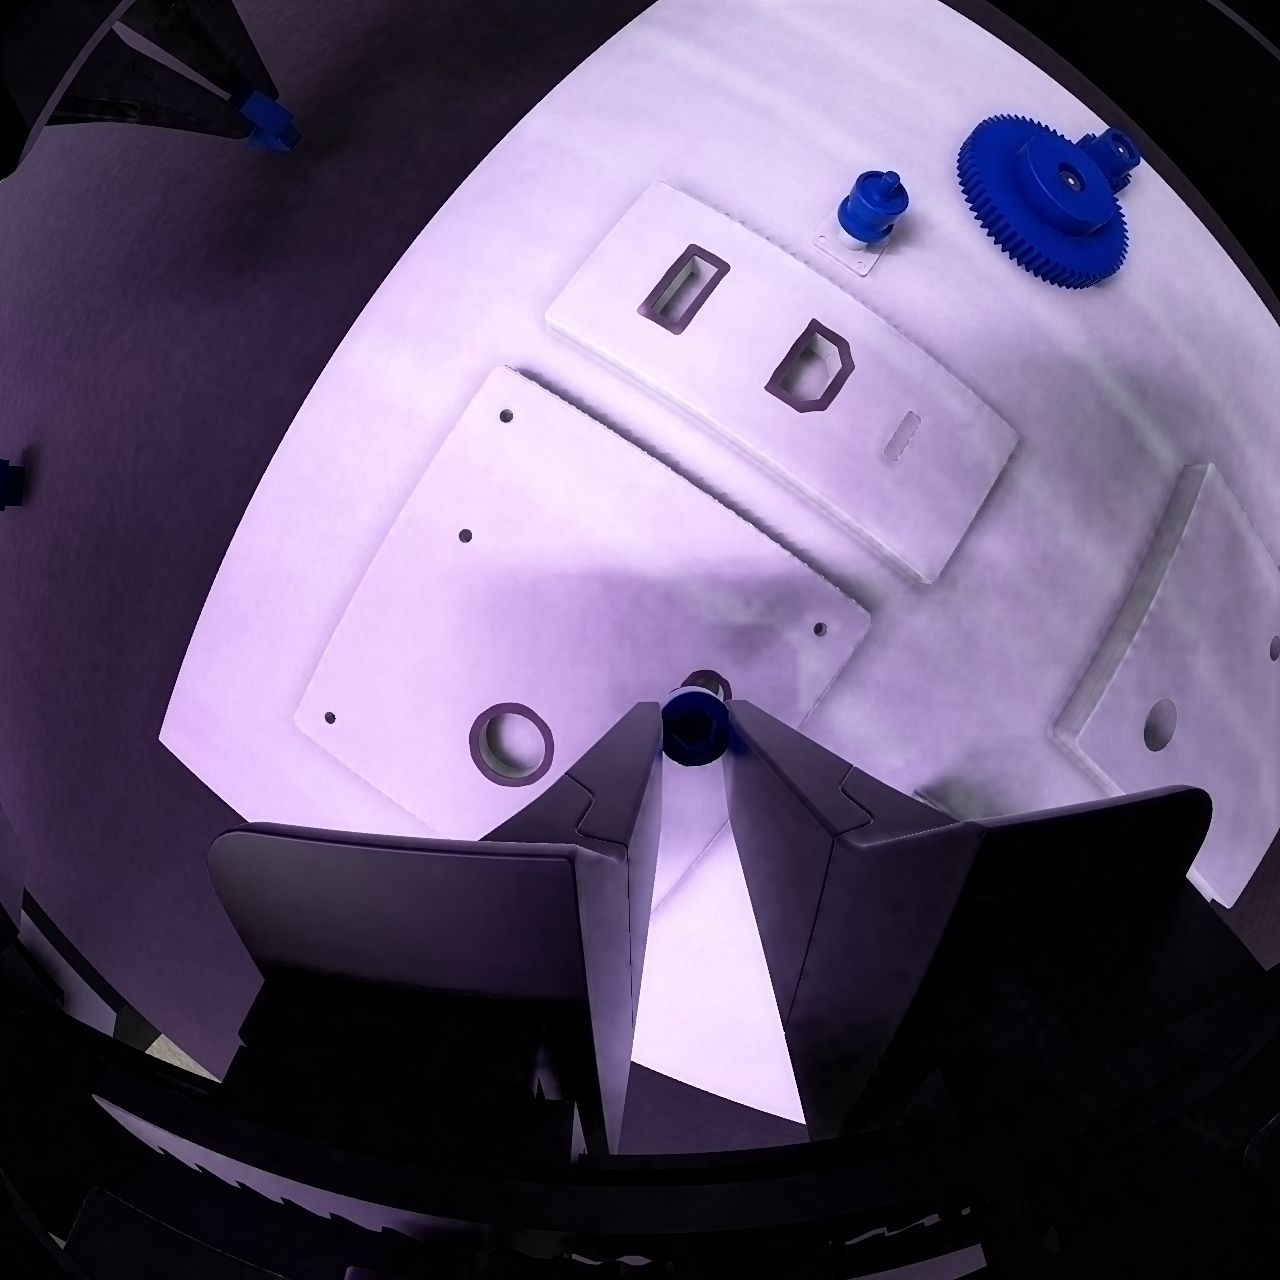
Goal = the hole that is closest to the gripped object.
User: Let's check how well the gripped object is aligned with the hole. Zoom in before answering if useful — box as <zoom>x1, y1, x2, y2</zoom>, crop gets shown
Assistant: <zoom>590, 620, 750, 780</zoom>
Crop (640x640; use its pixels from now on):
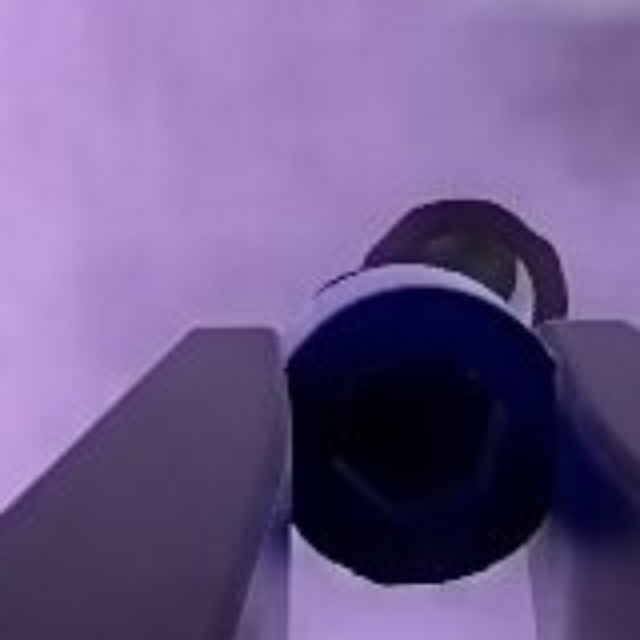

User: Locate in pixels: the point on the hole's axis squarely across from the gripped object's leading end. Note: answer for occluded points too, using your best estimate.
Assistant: x=486, y=372

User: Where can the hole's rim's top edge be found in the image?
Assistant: x=463, y=233

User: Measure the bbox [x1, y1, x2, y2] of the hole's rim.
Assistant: [388, 234, 535, 378]

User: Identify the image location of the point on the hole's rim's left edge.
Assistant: x=387, y=306

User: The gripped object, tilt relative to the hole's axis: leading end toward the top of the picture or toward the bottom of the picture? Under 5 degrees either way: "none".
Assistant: down

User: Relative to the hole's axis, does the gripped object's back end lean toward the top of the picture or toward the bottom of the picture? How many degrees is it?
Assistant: 6 degrees up

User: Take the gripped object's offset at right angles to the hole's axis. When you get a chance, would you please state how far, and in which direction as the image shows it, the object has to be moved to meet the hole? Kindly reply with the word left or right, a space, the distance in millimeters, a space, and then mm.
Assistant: right 6.1 mm

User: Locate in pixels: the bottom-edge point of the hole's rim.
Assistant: x=460, y=378

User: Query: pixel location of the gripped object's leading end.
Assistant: x=372, y=344

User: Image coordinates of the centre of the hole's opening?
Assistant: x=461, y=306

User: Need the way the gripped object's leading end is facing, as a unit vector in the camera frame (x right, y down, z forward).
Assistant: [0.00, -0.03, 1.00]

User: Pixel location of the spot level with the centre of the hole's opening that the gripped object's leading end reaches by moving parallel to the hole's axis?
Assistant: x=359, y=281

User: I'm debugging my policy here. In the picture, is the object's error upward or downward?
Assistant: Upward

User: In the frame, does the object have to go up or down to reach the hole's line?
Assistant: It has to go down in the frame.

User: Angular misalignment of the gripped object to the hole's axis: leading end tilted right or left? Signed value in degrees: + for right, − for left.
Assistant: -1
